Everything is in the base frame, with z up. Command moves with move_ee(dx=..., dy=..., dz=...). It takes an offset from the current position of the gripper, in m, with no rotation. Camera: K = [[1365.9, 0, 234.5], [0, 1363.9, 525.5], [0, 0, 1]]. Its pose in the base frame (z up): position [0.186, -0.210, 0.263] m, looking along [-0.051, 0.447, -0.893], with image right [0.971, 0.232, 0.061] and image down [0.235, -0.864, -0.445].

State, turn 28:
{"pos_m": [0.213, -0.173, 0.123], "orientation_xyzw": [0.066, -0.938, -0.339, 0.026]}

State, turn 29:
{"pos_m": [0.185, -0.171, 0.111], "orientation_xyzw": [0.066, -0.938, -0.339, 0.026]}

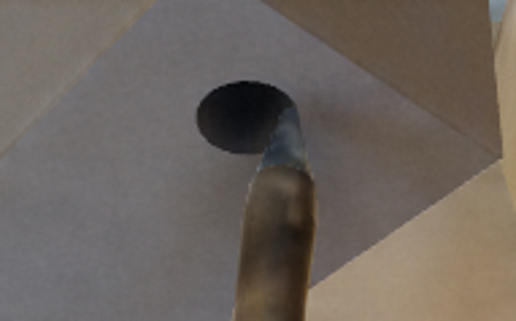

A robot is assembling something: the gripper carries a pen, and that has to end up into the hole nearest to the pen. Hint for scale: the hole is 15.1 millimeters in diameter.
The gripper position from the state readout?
[0.185, -0.171, 0.111]

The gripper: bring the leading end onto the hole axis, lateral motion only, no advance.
move_ee(dx=-0.006, dy=-0.001, dz=-0.004)

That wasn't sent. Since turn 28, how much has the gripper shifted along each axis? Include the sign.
[-0.028, 0.002, -0.012]
